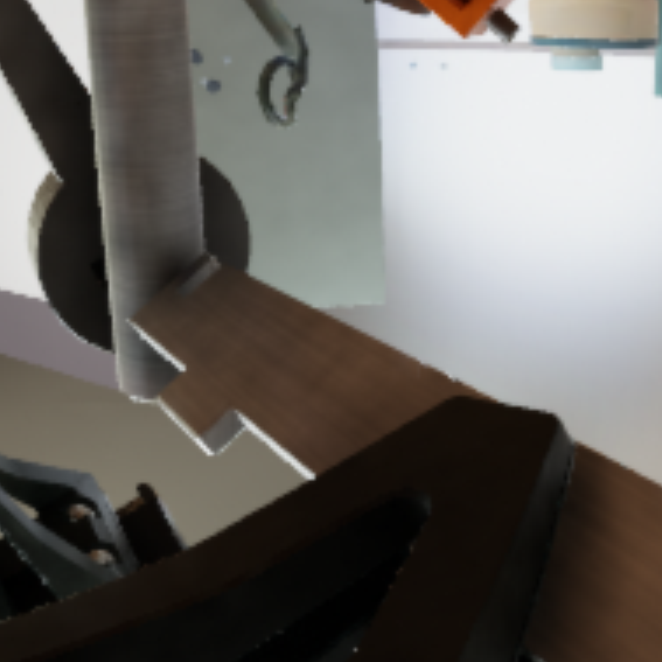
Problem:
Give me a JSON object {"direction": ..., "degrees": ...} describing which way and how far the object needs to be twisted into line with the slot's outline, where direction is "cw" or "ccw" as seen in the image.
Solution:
{"direction": "cw", "degrees": 7}
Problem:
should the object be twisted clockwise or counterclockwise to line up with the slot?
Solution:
clockwise
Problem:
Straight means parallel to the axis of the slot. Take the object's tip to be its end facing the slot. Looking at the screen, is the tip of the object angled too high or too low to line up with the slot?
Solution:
Too low
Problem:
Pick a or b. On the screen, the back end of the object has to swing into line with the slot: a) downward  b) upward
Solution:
a
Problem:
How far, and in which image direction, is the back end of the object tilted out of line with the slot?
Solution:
5° to the right
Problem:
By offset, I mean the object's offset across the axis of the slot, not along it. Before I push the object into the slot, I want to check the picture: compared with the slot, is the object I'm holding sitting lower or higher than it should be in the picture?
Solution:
lower
